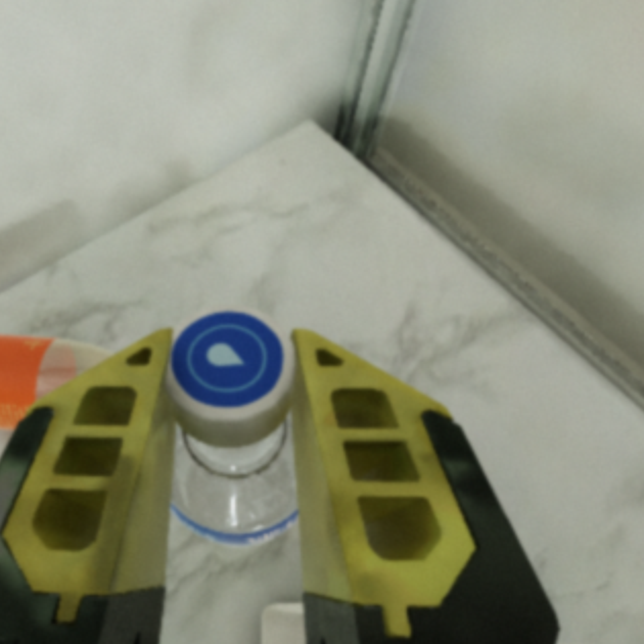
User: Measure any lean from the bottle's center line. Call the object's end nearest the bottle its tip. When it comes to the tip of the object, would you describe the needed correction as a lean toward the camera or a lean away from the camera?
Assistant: Away
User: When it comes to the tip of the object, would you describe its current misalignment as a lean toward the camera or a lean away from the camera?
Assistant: Toward
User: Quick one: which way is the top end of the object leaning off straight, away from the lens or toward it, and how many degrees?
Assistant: Away from the lens, 8°
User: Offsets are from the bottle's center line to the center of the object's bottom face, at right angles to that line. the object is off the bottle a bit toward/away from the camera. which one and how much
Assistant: away, 2.7 mm
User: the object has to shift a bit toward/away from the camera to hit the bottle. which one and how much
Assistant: toward, 2.7 mm
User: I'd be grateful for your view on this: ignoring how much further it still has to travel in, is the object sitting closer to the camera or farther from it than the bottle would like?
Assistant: farther
